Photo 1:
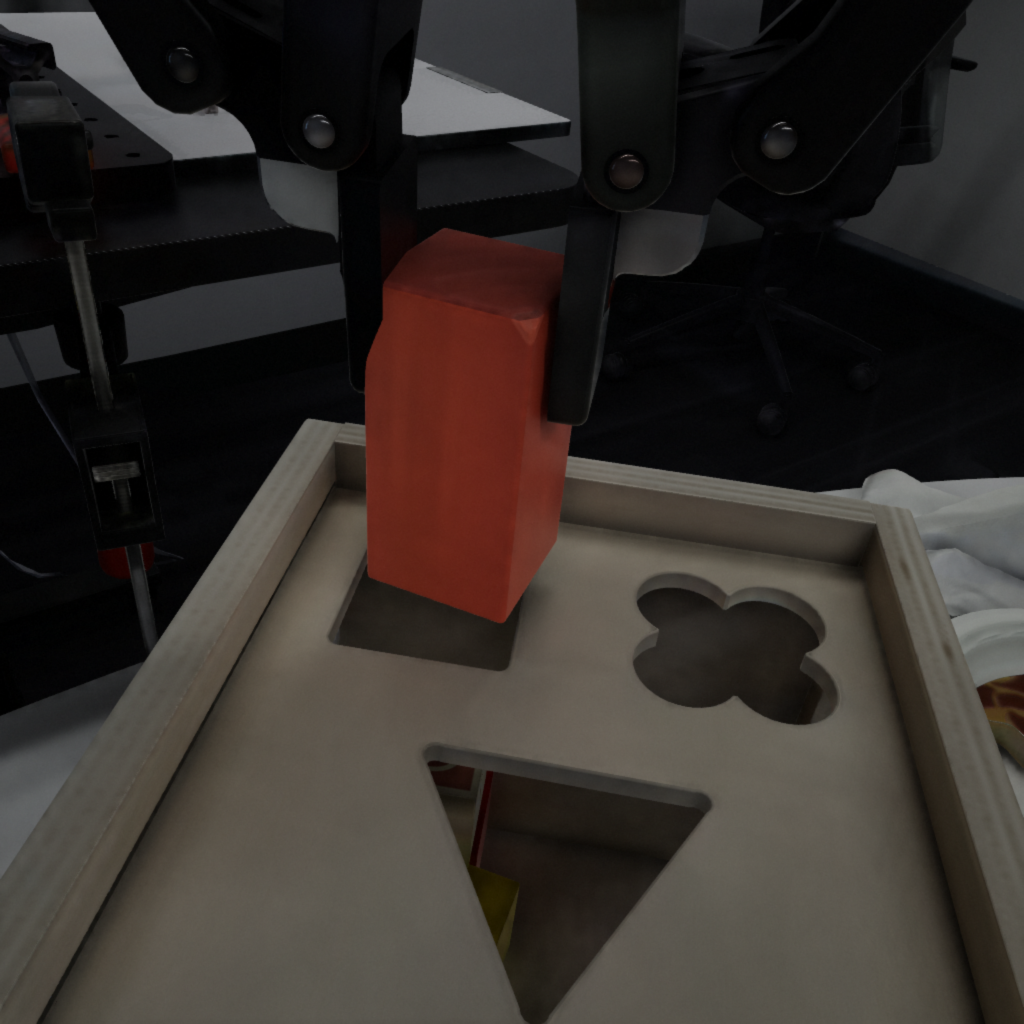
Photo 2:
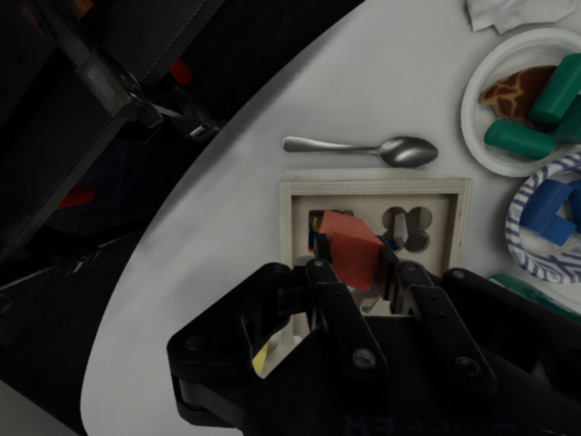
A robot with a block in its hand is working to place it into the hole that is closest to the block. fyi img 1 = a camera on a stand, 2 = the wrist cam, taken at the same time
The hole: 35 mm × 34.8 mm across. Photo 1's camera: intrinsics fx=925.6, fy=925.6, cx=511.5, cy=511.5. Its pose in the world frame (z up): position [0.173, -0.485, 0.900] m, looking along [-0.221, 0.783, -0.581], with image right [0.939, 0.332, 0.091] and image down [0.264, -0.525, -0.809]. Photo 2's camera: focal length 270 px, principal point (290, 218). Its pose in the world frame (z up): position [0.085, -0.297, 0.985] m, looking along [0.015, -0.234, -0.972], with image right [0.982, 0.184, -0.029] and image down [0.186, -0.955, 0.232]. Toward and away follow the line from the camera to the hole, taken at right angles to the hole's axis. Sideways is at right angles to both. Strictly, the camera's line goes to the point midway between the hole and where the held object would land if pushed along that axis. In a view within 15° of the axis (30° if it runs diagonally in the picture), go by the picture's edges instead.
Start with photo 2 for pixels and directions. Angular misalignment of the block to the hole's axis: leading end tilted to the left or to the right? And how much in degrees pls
right, 1°
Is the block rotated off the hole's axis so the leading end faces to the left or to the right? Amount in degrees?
right, 1°
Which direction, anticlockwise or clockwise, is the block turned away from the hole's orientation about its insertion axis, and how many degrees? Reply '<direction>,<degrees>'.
clockwise,14
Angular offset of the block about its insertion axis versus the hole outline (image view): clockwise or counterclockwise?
clockwise
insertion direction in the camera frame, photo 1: [-0.09, 0.81, 0.58]
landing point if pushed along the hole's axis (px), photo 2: (336, 228)
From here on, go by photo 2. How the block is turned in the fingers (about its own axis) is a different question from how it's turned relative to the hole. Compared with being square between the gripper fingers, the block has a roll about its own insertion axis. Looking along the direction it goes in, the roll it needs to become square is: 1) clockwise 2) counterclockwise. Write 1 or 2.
2
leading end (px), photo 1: (465, 559)
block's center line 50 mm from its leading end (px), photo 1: (479, 326)
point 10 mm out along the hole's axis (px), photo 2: (331, 235)
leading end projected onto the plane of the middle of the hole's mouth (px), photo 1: (462, 593)
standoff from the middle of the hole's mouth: 8.7 mm
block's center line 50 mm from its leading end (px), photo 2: (349, 255)
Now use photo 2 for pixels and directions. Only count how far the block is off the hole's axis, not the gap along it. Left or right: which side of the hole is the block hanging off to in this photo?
right
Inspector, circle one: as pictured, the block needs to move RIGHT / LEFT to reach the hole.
Left
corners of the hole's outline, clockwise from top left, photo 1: (373, 532), (531, 558), (507, 672), (325, 641)
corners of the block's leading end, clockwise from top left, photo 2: (325, 209), (362, 218), (350, 253), (315, 244)
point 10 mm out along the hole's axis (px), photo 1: (437, 558)
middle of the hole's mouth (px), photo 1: (435, 597)
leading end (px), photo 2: (338, 231)
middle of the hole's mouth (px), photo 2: (330, 231)
